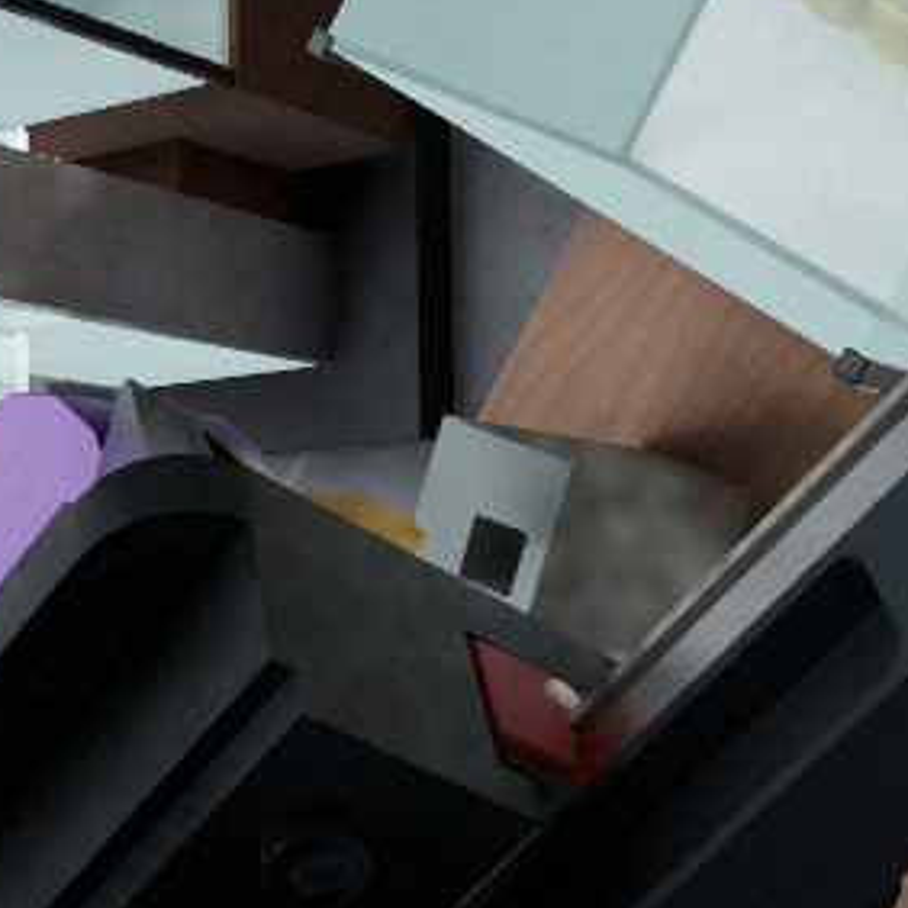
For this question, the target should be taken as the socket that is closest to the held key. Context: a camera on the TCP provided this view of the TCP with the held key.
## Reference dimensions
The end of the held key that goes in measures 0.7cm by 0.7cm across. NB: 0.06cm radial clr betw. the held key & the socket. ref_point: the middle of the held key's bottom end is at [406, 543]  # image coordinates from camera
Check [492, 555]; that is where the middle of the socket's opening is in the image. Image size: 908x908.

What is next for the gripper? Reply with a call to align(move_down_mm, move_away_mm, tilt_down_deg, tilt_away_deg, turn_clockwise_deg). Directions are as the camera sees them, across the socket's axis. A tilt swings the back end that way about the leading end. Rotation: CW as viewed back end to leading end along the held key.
align(0.7, -0.3, 0, 0, -17)
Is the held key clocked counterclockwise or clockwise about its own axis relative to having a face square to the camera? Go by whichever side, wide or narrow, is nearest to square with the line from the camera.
clockwise
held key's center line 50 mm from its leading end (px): [80, 519]
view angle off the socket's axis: 34 degrees
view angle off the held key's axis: 37 degrees
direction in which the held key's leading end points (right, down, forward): [0.53, 0.03, 0.85]
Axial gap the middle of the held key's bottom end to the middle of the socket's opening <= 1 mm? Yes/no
no
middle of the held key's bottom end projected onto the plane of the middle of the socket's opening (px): [491, 549]
